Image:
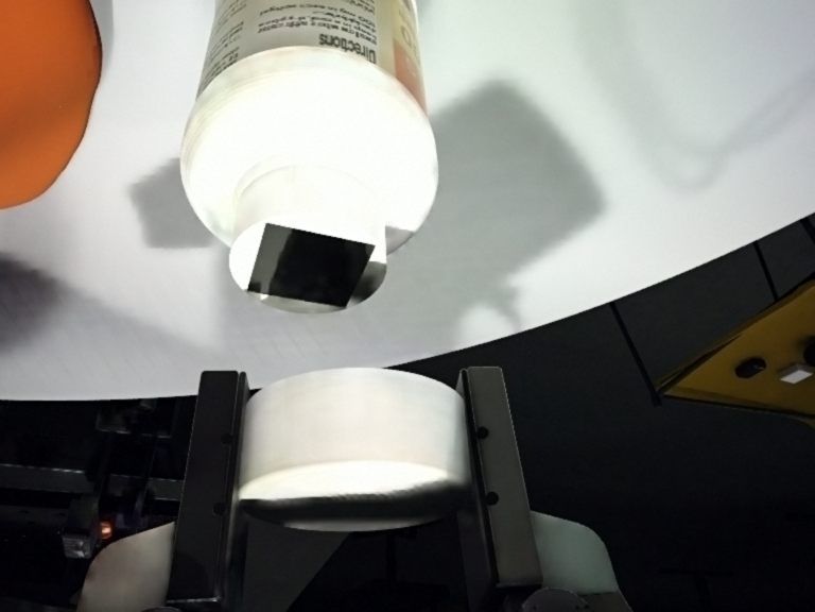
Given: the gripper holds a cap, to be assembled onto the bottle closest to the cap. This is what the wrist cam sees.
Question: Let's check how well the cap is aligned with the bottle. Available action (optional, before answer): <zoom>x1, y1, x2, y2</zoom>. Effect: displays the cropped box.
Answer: <zoom>150, 142, 620, 612</zoom>
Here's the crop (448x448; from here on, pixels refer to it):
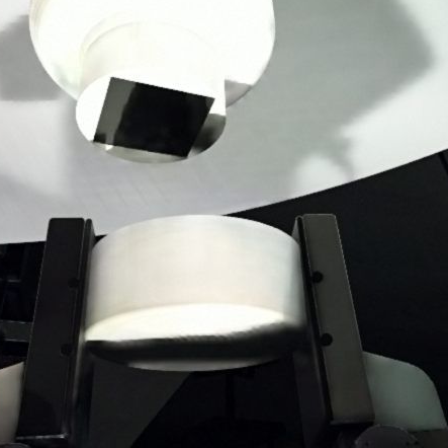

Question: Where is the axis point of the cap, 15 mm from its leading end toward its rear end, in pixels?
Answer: (197, 343)

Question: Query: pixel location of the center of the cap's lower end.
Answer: (197, 262)

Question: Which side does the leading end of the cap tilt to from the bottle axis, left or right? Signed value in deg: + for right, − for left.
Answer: 1

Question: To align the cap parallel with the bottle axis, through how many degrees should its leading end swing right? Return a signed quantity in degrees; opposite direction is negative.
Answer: -1

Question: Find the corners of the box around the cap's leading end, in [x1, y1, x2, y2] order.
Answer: [90, 215, 300, 297]

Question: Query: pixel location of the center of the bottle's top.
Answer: (152, 120)

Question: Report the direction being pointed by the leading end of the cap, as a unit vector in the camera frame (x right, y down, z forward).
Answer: [-0.04, -0.84, 0.53]

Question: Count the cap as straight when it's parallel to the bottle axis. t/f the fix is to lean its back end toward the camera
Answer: true

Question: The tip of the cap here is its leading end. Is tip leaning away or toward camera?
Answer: toward

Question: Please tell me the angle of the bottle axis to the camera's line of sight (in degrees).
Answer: 50 deg

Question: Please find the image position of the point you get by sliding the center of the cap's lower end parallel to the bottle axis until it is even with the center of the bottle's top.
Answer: (195, 138)

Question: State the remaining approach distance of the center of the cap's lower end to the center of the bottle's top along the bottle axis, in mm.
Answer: 29.7 mm

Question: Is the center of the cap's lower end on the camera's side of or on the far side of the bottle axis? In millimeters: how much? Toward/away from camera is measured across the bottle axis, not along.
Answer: Far side, 5.8 mm

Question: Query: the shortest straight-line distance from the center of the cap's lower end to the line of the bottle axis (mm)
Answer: 10.9 mm
